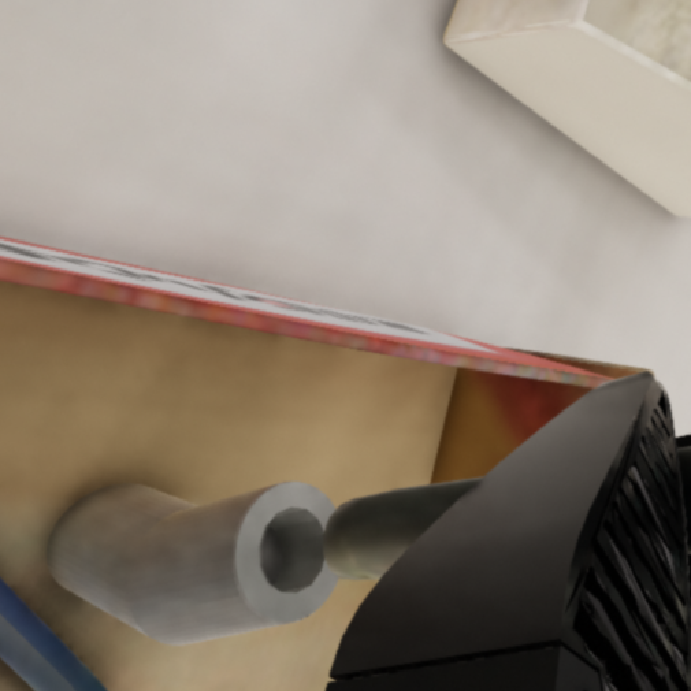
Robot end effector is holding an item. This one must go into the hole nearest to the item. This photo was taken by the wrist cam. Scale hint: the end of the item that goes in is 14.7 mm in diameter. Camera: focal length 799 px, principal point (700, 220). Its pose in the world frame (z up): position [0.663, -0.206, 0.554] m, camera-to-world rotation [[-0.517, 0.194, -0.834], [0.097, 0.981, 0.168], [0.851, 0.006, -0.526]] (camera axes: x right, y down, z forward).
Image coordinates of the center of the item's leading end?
(348, 539)
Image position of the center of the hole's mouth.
(294, 549)
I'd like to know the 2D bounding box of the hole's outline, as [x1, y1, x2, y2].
[259, 507, 326, 592]
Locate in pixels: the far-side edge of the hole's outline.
(326, 541)
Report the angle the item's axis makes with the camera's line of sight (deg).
41 degrees
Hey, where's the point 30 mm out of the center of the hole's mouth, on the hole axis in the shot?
(417, 519)
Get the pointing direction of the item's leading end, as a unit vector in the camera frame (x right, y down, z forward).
[-0.89, 0.24, 0.39]
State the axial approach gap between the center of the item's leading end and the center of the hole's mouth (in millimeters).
20.5 mm
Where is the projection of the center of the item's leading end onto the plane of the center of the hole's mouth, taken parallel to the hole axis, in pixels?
(263, 559)
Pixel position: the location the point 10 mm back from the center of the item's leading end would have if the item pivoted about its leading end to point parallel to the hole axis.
(392, 528)
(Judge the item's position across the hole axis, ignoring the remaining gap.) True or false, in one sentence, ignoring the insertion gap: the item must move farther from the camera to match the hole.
True, it must move farther from the camera.
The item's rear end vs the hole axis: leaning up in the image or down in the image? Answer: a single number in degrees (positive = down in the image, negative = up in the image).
5
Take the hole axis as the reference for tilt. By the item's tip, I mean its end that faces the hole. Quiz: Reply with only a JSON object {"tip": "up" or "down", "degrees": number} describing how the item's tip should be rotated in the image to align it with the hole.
{"tip": "down", "degrees": 5}
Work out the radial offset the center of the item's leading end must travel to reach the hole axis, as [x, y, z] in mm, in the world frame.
[-6.6, 2.1, -1.4]
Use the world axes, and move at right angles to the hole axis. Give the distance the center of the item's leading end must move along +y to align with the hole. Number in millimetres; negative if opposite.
2.1
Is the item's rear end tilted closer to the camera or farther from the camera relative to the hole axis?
closer
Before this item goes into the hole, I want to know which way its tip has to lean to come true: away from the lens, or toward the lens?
Toward the lens
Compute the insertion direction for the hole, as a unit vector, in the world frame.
[0.28, 0.26, -0.92]
